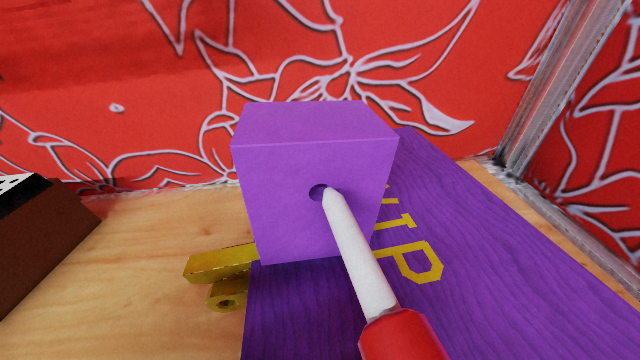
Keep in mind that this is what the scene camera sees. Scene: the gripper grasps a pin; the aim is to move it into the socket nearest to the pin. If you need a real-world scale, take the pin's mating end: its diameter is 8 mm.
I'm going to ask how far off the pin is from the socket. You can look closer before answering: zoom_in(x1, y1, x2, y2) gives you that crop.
zoom_in(260, 140, 390, 270)
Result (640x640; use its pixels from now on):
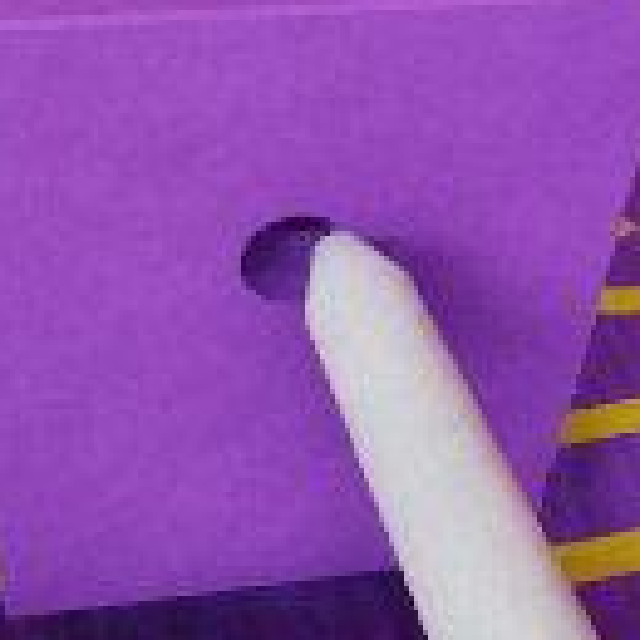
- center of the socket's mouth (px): [297, 260]
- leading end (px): [336, 249]
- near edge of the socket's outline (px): [285, 217]
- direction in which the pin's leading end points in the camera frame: [-0.26, -0.61, 0.75]
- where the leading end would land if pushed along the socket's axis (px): [323, 208]
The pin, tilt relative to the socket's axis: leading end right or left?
left
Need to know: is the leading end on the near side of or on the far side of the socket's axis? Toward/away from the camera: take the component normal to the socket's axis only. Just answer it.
near side
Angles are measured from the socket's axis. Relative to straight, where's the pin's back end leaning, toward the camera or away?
It's leaning away from the camera.
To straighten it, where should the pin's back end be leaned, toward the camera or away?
It should be leaned toward the camera.
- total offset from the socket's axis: 6 mm
